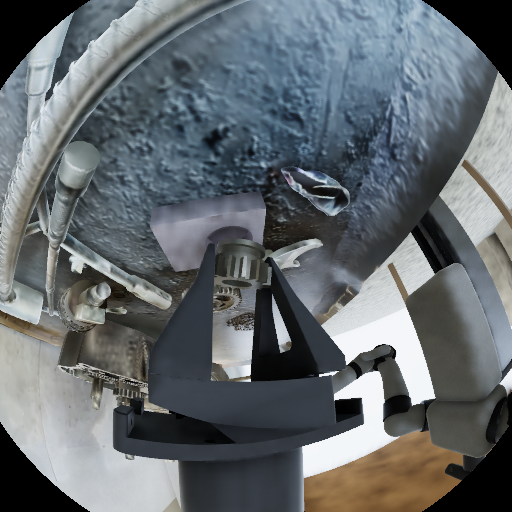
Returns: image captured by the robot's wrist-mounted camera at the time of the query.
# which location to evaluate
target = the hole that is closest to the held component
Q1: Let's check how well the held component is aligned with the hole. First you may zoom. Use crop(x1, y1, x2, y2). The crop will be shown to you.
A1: crop(190, 190, 310, 310)
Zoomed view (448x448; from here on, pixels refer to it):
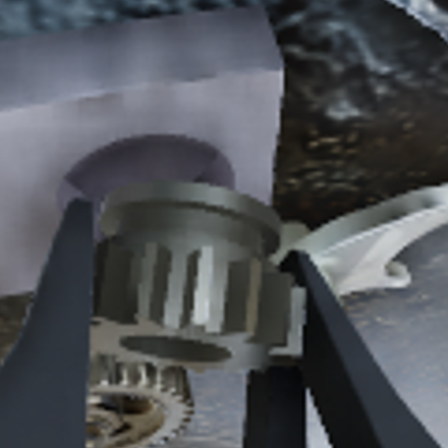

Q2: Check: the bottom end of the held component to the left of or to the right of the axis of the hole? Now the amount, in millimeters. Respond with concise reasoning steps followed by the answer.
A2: Leading end at [191, 218], hole at [146, 194]
Gap along the axis ≈ 7.9 mm
Pushed straight in, it lands at [183, 181]
Its miss has a component of 38.9 px right
Scale that way ≈ 5.85 px/mm
Offset = 38.9 / 5.85 = 6.6 mm
=> Right, 6.6 mm

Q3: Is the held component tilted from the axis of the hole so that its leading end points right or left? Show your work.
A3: Leading end at [191, 218]
20 mm back along its center line: [176, 337]
If it were straight, that would be at [214, 325]
The difference has a component of 39.5 px left
At about 6.49 px/mm, that's 39.5 / 6.49 = 6.1 mm
Its tail end leans asin(6.1 / 20) = 18° that way, so its leading end points right
=> Right

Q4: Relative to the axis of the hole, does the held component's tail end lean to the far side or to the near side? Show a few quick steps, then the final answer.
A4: If it were straight, the held component would be seen about 56° from end-on
It's seen about 69° from end-on
Its tail end leans 69 - 56 = 13° to the far side, so its leading end points to the near side
=> Far side

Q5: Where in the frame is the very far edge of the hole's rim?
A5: [157, 242]

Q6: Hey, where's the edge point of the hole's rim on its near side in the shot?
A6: [133, 136]

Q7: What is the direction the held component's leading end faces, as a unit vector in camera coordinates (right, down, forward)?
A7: [0.10, -0.94, 0.33]
